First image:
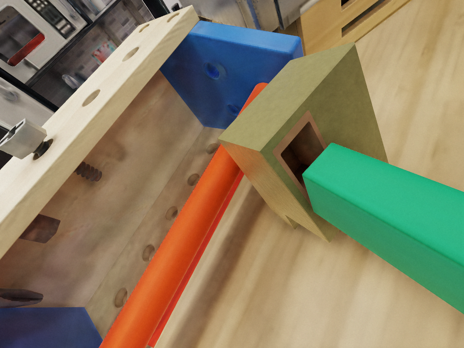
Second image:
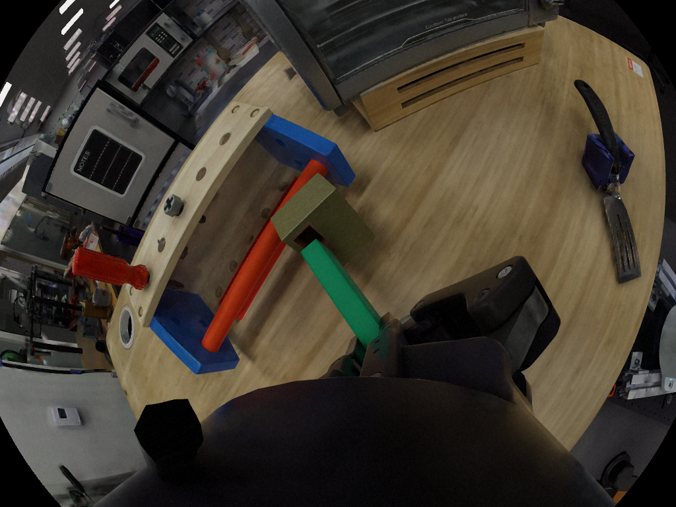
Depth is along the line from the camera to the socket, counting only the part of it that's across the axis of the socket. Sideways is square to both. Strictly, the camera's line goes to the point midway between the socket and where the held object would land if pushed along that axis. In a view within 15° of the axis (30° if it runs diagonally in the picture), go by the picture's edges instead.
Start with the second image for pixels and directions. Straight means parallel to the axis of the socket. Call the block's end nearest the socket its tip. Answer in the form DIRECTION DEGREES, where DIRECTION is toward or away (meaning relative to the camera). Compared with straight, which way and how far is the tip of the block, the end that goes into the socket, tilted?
toward 15.4

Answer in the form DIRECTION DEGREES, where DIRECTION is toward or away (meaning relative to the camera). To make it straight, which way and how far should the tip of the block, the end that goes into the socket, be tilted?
away 15.4

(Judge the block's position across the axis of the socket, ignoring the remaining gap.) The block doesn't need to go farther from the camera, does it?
No, it doesn't.

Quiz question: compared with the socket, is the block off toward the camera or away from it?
Away from it

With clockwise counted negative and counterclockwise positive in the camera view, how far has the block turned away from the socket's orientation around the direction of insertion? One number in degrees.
-2.2°

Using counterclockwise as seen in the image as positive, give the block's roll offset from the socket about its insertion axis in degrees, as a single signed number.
-2.2
